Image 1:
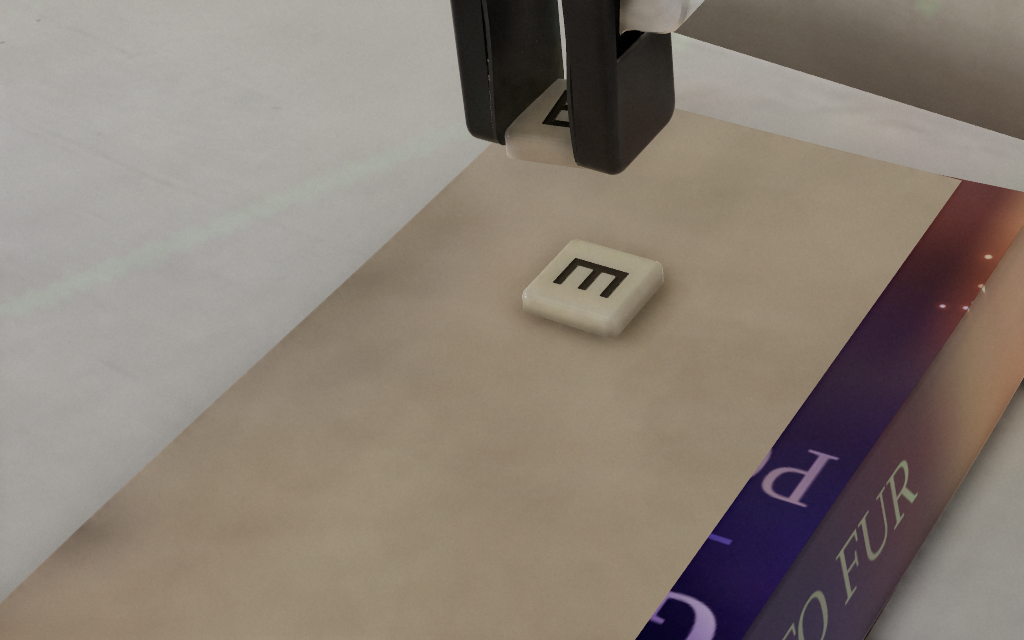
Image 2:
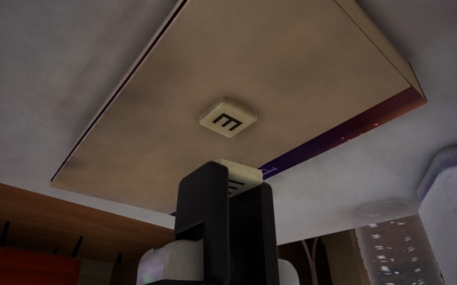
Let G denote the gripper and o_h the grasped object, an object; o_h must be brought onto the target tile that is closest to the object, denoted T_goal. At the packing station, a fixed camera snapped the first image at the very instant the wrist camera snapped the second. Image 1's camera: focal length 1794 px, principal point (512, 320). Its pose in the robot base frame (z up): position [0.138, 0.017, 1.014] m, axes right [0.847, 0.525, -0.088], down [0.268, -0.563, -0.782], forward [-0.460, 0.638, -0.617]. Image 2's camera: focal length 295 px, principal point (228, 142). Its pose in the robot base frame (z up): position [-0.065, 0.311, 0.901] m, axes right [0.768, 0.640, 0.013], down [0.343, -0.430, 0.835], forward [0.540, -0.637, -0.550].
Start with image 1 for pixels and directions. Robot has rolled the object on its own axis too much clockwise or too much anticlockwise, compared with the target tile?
anticlockwise

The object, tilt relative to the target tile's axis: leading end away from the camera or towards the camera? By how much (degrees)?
0°

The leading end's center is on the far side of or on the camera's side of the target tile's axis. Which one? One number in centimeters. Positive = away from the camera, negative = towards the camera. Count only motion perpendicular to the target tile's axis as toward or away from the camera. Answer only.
+0.3

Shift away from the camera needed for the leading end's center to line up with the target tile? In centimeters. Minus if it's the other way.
-0.3
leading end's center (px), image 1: (577, 135)
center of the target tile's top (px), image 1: (592, 277)
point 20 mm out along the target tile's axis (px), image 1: (585, 183)
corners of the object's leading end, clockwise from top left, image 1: (545, 99), (650, 112), (612, 173), (503, 158)
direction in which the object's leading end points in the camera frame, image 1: [0.10, 0.78, 0.62]
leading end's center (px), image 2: (228, 174)
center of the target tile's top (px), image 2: (228, 122)
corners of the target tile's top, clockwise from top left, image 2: (197, 124), (224, 101), (259, 120), (230, 139)
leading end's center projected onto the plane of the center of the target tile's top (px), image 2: (227, 117)
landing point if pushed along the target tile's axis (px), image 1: (588, 266)
